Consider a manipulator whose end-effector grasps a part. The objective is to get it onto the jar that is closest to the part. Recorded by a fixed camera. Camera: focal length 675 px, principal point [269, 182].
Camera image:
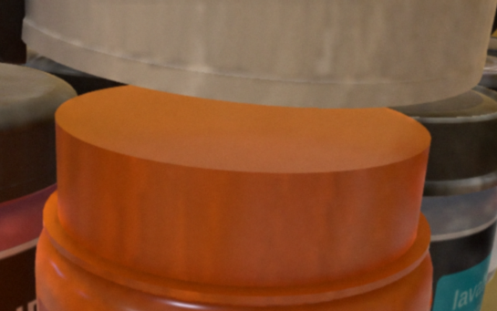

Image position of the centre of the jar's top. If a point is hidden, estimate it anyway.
[245, 116]
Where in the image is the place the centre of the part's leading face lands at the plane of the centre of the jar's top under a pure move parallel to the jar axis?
[249, 116]
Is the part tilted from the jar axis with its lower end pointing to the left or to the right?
left
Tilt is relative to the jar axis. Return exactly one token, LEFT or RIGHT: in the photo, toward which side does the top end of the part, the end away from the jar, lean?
RIGHT
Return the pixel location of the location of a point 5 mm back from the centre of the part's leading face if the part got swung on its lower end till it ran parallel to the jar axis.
[256, 1]
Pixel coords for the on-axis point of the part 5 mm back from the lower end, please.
[257, 1]
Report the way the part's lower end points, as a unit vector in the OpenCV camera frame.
[-0.10, 0.91, 0.40]
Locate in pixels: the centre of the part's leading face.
[254, 37]
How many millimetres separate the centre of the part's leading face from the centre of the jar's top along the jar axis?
11.7 mm
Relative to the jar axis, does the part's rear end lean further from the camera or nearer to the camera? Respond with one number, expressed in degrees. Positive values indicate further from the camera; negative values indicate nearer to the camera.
-5
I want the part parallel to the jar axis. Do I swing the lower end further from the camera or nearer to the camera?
nearer
